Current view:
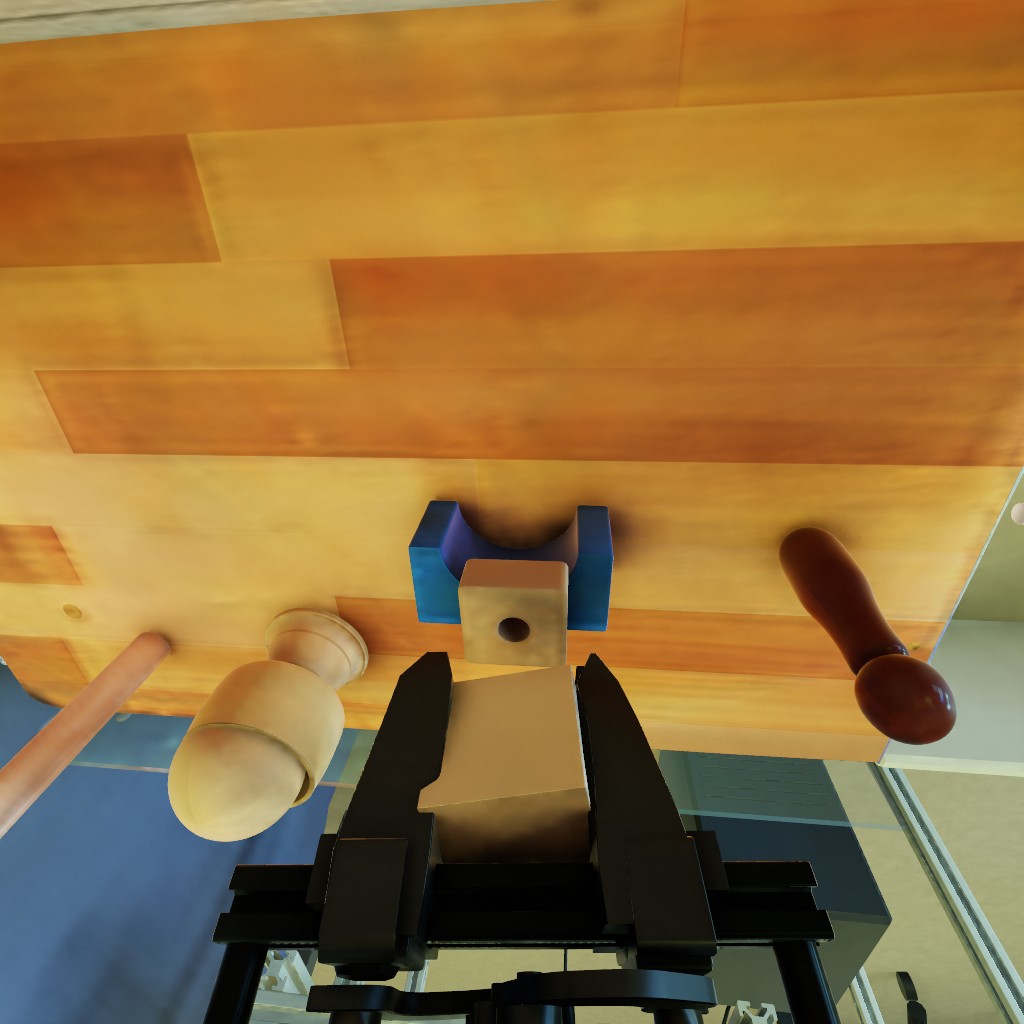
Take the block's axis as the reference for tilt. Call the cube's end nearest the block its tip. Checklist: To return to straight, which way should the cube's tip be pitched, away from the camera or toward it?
The tip should be pitched 2.8° toward the camera.
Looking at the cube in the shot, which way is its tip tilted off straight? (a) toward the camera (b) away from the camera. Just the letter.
b
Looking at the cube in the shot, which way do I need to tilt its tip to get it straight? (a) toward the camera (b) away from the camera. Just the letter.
a
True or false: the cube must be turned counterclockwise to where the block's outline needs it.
False
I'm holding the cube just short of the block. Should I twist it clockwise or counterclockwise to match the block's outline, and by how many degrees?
Clockwise, 10.5 degrees.
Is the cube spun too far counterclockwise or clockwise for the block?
Counterclockwise
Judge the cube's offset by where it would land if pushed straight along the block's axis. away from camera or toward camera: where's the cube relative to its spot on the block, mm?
toward camera, 2.2 mm
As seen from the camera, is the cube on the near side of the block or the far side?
near
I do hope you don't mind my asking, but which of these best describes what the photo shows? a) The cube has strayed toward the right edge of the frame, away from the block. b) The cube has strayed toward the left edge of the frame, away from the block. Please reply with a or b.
a
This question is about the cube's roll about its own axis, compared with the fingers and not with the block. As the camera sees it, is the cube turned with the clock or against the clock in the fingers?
against
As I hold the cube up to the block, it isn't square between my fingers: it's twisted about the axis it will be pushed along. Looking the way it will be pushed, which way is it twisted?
Counterclockwise
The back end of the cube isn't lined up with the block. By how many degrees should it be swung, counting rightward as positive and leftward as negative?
-5.1°
